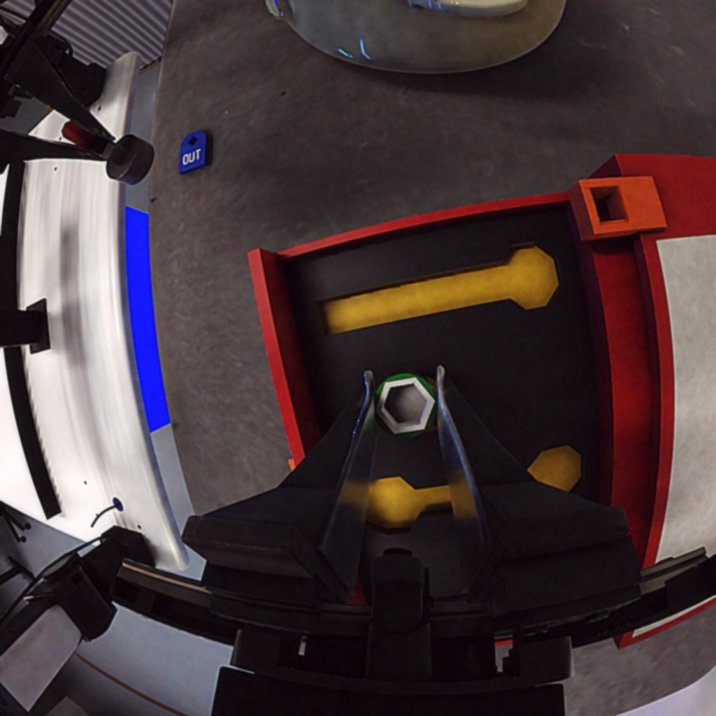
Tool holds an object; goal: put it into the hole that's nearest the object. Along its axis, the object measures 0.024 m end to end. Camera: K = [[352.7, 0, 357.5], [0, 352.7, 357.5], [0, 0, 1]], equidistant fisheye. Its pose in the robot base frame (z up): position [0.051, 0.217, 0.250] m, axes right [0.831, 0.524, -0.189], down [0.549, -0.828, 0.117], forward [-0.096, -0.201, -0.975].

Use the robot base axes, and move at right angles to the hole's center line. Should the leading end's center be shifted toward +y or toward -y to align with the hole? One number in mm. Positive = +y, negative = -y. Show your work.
Move to the right ≈ 5.9 mm, along [0.85, 0.53, 0.00]
Move toward the bottom of the picture ≈ 6.0 mm, along [0.53, -0.85, 0.00]
y: 5.9 × 0.53 + 6.0 × -0.85 = -2.0 mm
Answer: -2.0
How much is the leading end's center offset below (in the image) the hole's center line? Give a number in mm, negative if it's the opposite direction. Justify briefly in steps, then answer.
Leading end at (406, 397), hole at (421, 405)
Gap along the axis ≈ 11.3 mm
Pushed straight in, it lands at (408, 391)
Its miss has a component of 13.6 px toward the top of the picture
Scale that way ≈ 2.26 px/mm
Offset = 13.6 / 2.26 = 6.0 mm
Answer: -6.0
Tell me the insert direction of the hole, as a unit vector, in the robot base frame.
[0.00, 0.00, -1.00]
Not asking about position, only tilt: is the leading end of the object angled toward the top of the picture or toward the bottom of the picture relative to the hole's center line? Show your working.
Leading end at (406, 397)
20 mm back along its center line: (405, 404)
If it were straight, that would be at (403, 410)
The difference has a component of 6.3 px toward the top of the picture
At about 2.81 px/mm, that's 6.3 / 2.81 = 2.2 mm
Its back end leans asin(2.2 / 20) = 6° that way, so its leading end points toward the bottom of the picture
Answer: Down
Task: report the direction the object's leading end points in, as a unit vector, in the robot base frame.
[0.04, -0.11, -0.99]
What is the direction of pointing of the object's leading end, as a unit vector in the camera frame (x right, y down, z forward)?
[0.16, -0.01, 0.99]
